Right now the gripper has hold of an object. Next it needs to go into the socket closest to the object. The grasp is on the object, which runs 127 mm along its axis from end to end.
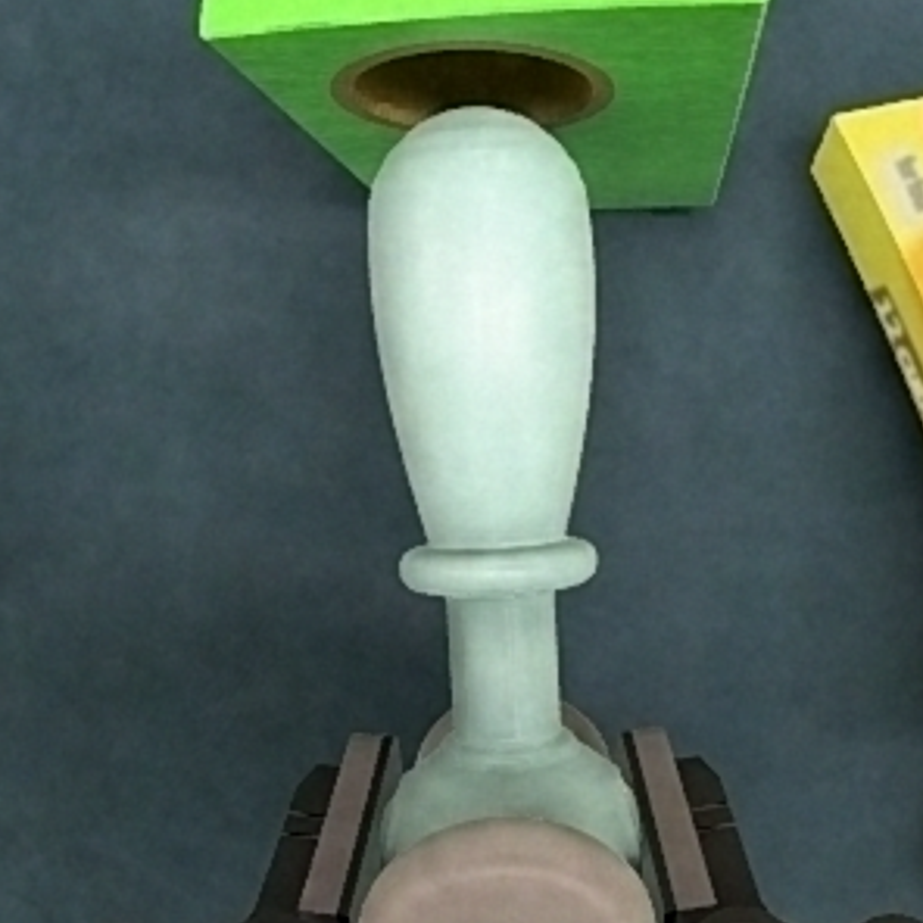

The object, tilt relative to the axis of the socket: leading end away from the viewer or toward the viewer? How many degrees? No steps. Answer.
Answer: 1 degree away
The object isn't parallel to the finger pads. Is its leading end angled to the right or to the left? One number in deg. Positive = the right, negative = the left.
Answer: -1
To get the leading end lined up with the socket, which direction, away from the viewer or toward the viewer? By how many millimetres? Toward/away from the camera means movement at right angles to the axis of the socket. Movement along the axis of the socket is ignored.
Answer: 0.1 mm toward
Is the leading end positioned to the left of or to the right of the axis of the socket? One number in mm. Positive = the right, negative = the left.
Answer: -0.2
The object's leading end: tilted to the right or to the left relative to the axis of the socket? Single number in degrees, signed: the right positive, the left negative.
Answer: -4
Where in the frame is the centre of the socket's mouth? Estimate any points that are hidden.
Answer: (472, 94)
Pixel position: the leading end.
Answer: (471, 111)
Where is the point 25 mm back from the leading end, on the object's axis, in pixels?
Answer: (481, 276)
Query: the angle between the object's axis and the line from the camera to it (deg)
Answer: 70
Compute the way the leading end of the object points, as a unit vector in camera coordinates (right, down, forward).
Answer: [-0.05, -0.98, 0.20]
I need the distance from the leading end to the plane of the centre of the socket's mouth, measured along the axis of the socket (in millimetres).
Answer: 2.7
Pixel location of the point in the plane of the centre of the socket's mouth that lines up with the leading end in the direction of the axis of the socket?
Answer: (471, 94)
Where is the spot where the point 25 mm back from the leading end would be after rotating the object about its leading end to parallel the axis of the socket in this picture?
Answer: (469, 277)
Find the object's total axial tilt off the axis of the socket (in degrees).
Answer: 4
